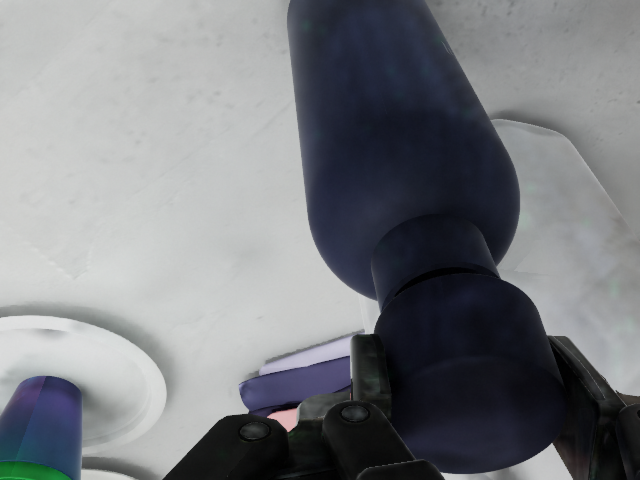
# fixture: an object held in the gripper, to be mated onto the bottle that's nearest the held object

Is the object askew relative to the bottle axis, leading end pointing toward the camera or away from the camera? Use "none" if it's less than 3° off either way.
away
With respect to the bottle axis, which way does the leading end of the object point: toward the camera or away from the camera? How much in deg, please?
away, 4°
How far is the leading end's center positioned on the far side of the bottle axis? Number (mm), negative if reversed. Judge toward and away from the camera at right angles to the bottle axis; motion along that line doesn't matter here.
-11.1
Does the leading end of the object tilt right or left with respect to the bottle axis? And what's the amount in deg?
right, 5°
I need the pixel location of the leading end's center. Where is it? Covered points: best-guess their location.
(455, 333)
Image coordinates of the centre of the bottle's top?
(443, 308)
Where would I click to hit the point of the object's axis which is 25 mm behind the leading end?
(471, 413)
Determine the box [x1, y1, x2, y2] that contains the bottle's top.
[381, 261, 506, 349]
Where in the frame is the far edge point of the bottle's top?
(455, 346)
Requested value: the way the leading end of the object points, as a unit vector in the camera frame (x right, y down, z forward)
[0.02, -0.62, 0.79]
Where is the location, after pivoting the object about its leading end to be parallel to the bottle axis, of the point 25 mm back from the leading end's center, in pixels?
(481, 416)
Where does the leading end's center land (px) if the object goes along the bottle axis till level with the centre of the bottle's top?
(439, 281)
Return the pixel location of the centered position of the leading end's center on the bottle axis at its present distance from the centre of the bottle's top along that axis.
(459, 360)
